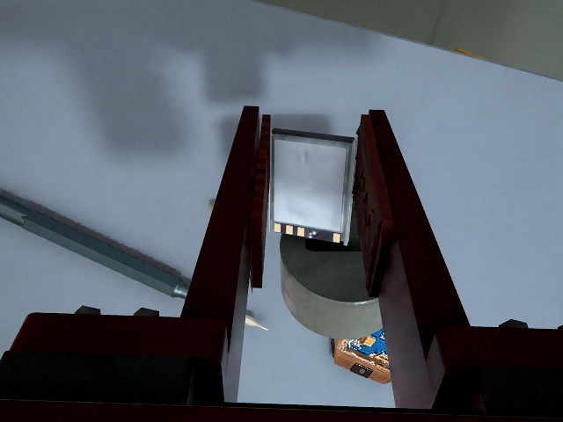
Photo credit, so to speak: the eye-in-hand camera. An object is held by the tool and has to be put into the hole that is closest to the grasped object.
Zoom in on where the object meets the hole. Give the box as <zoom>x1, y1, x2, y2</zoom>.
<zoom>180, 50, 480, 350</zoom>
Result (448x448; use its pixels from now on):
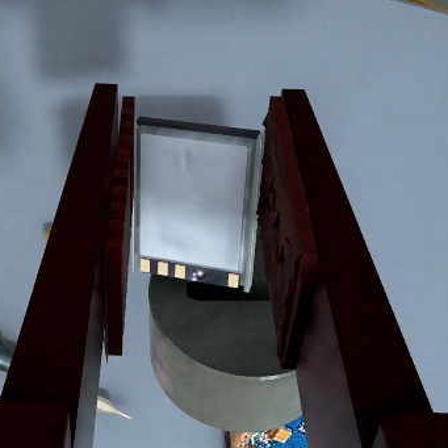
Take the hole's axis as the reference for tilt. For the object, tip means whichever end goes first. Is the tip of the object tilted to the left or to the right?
The tip is tilted to the right.
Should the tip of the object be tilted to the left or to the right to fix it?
The tip should be tilted to the left.
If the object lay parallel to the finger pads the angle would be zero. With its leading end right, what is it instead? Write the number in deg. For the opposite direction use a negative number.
1
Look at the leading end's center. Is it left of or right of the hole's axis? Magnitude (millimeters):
Left, 11 mm
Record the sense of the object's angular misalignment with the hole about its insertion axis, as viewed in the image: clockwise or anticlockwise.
clockwise
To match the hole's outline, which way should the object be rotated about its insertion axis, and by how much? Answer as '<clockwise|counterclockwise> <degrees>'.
counterclockwise 17
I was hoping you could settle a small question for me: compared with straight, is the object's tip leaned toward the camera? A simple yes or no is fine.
Yes
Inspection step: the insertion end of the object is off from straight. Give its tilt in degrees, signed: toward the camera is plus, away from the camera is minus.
22°
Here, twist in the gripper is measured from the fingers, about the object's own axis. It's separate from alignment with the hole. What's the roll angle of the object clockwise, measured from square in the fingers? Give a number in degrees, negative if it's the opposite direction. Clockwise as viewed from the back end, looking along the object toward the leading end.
16
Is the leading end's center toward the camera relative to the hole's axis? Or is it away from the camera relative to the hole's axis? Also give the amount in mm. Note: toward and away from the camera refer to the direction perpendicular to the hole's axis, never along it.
Toward, 3 mm
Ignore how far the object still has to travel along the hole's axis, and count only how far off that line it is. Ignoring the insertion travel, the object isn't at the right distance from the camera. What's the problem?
It's too close to the camera.
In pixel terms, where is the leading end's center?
(189, 279)
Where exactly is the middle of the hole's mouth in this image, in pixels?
(248, 290)
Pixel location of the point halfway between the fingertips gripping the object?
(196, 144)
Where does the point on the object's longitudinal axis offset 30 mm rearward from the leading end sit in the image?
(196, 131)
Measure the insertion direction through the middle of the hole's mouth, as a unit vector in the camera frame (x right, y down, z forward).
[0.01, 0.63, 0.77]
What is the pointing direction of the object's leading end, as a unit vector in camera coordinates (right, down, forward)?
[-0.01, 0.88, 0.48]
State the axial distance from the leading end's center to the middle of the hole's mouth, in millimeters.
6 mm
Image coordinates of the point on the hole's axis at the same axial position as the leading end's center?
(251, 272)
